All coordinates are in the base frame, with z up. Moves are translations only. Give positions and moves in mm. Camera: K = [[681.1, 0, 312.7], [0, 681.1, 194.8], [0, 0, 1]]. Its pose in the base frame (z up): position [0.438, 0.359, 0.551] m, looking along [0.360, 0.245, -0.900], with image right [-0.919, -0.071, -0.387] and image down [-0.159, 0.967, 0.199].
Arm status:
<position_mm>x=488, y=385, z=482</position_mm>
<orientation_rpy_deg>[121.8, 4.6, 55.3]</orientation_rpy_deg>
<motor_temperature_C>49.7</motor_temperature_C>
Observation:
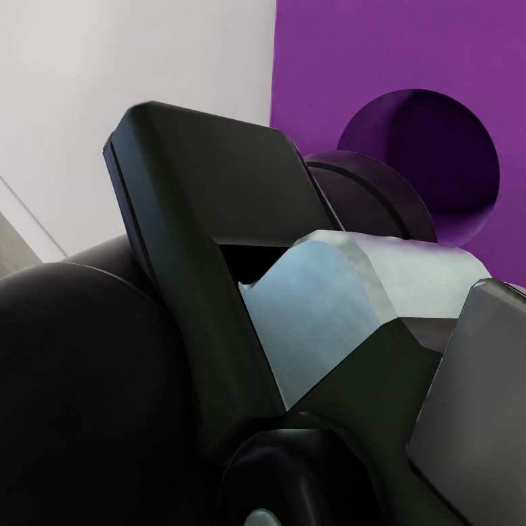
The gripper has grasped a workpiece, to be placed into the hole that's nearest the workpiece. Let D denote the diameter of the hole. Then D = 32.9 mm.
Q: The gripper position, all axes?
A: x=488, y=385, z=482
